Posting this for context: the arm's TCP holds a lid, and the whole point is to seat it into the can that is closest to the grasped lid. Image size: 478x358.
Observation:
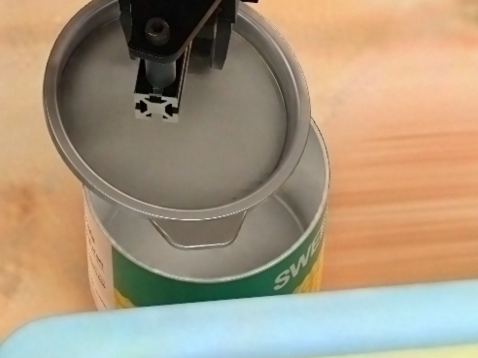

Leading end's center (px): [171, 115]
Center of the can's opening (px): [206, 171]
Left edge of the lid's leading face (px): [53, 104]
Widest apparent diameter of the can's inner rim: 238 px
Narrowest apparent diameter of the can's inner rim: 208 px
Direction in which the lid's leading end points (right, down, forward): [-0.25, 0.45, 0.86]
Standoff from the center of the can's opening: 39 mm
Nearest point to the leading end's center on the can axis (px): [207, 92]
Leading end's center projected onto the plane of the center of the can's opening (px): [172, 193]

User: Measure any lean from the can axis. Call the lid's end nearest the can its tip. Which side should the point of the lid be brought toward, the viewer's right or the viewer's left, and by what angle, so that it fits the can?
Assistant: The viewer's right, 11°

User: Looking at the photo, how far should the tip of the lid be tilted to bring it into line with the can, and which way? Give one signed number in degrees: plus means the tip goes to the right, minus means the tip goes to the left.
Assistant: 11°

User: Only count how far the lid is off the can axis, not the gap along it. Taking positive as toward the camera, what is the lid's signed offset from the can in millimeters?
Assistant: +6 mm

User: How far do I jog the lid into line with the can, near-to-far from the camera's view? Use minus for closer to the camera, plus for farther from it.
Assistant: +6 mm
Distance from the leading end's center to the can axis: 10 mm
